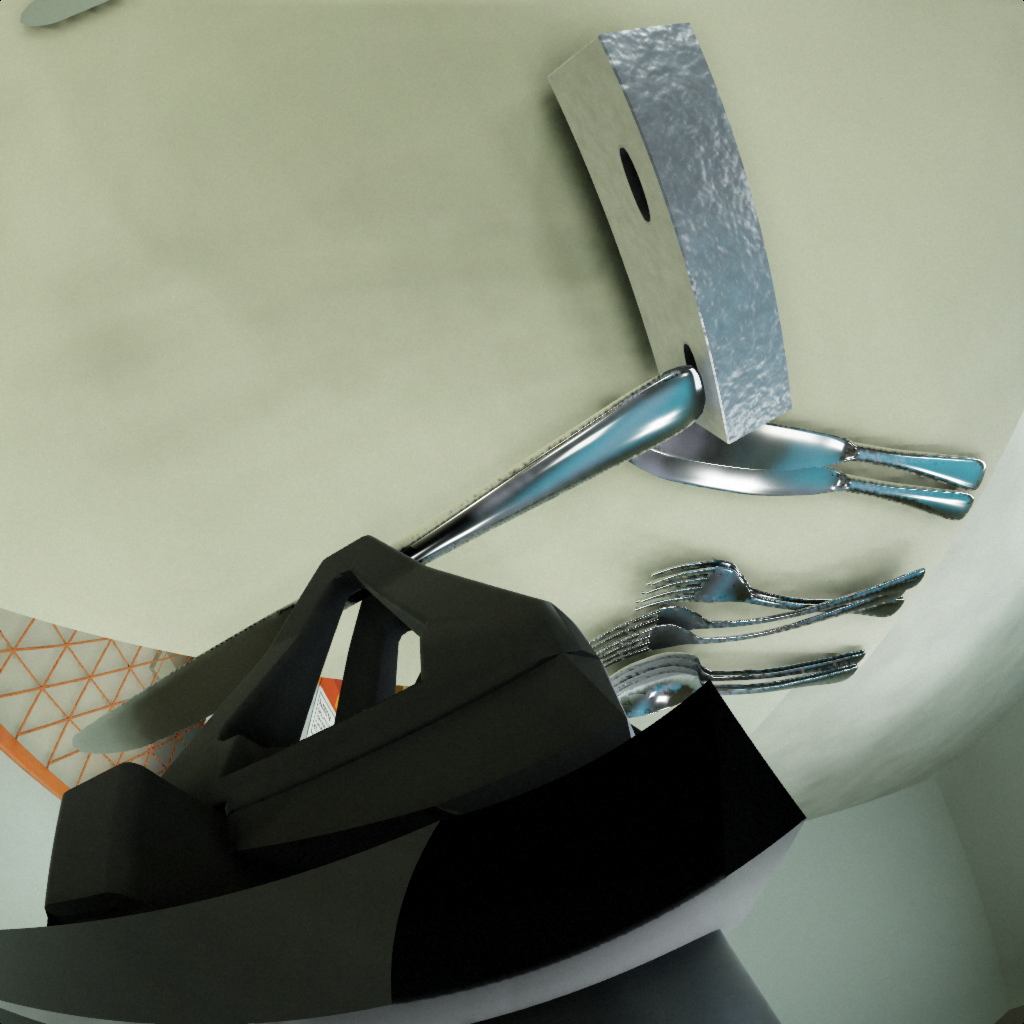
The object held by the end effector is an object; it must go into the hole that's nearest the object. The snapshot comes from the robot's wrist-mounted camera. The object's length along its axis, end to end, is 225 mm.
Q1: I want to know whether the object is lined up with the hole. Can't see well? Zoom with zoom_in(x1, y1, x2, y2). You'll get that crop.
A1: zoom_in(480, 260, 760, 540)
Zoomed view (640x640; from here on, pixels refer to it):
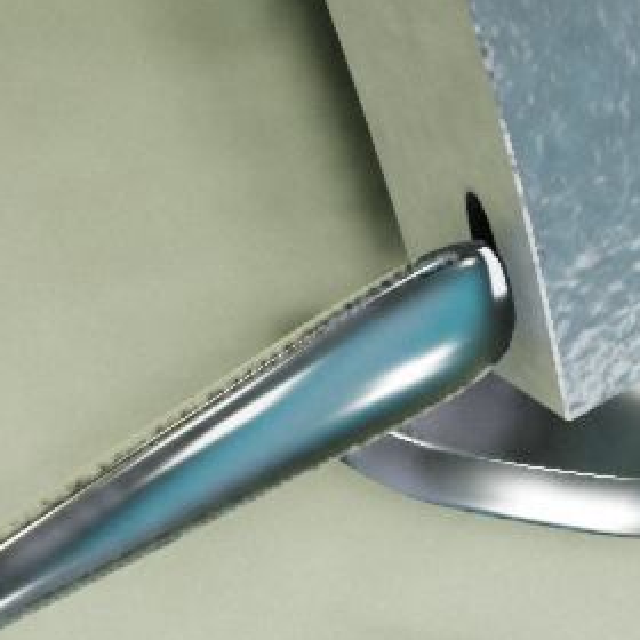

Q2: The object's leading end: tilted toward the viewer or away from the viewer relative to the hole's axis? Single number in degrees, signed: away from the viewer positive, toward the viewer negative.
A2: 5

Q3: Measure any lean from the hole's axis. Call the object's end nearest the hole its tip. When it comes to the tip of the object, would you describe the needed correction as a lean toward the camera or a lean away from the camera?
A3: Toward

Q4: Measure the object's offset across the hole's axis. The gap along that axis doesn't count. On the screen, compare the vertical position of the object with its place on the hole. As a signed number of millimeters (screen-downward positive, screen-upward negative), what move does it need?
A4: -3.7 mm

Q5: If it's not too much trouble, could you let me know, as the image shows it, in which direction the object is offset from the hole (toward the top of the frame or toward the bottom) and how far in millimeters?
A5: Toward the bottom of the frame, 3.7 mm

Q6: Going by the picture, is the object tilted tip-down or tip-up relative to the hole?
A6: tip-up

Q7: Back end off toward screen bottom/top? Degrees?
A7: Toward screen bottom, 2°

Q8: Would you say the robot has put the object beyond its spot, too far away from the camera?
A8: No

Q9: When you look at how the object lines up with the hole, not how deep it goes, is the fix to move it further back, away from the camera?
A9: Yes
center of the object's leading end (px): [507, 289]
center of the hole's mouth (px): [489, 264]
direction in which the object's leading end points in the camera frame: [0.86, -0.50, 0.09]

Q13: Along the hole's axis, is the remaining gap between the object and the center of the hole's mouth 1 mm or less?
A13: yes
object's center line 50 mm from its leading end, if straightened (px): [140, 479]
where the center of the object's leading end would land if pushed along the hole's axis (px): [508, 288]
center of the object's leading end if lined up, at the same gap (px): [488, 264]
